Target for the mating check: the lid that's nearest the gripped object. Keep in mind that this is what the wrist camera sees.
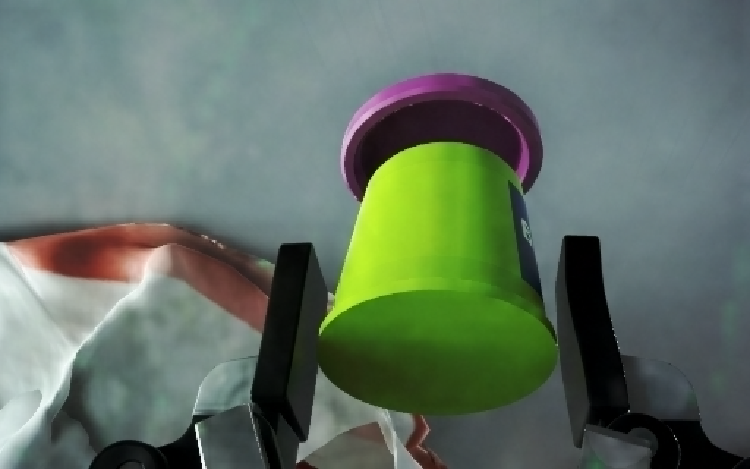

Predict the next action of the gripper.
It's lined up and straight, so guide it straight in.

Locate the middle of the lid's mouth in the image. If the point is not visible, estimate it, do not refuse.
(440, 166)

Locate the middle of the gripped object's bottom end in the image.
(443, 196)

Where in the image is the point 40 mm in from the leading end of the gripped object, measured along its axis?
(443, 332)

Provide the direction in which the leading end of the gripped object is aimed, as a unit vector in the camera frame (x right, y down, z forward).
[0.07, -0.73, 0.68]

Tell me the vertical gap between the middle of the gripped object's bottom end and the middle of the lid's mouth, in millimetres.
10.6 mm

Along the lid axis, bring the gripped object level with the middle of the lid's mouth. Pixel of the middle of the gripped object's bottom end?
(442, 167)

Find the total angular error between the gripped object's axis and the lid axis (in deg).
1.8°
